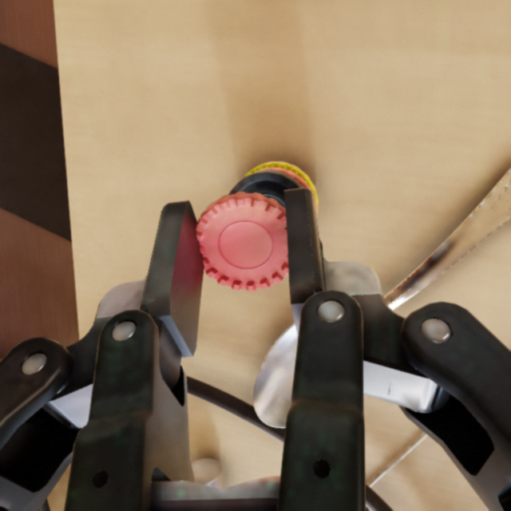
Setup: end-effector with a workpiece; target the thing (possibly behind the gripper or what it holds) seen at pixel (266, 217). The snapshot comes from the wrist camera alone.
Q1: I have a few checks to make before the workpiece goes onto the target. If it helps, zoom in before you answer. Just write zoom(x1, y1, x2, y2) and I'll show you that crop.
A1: zoom(190, 140, 370, 320)
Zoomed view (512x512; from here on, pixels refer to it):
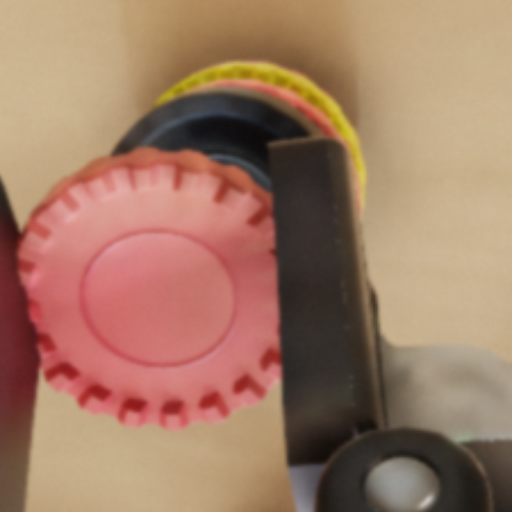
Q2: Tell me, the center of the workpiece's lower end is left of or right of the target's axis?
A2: Left
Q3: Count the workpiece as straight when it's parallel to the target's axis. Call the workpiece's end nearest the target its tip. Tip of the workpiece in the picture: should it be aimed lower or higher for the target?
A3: lower
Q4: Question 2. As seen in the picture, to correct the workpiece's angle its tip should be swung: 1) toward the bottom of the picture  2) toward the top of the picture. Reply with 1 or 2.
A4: 1
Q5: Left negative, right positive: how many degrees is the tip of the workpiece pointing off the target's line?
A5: -11°
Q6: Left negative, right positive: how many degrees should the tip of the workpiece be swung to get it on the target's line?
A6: 11°
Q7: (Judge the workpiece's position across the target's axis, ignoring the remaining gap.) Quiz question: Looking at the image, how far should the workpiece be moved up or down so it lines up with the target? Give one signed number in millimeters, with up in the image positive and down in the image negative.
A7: +2 mm
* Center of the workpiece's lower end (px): [162, 283]
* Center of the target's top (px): [217, 221]
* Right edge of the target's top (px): [347, 230]
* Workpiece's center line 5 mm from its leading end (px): [158, 306]
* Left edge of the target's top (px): [92, 214]
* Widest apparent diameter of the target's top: 260 px
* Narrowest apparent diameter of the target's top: 245 px
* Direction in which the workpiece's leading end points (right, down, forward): [0.06, -0.51, 0.86]
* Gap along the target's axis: 22 mm
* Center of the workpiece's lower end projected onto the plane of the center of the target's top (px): [208, 233]
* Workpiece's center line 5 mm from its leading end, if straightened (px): [149, 297]
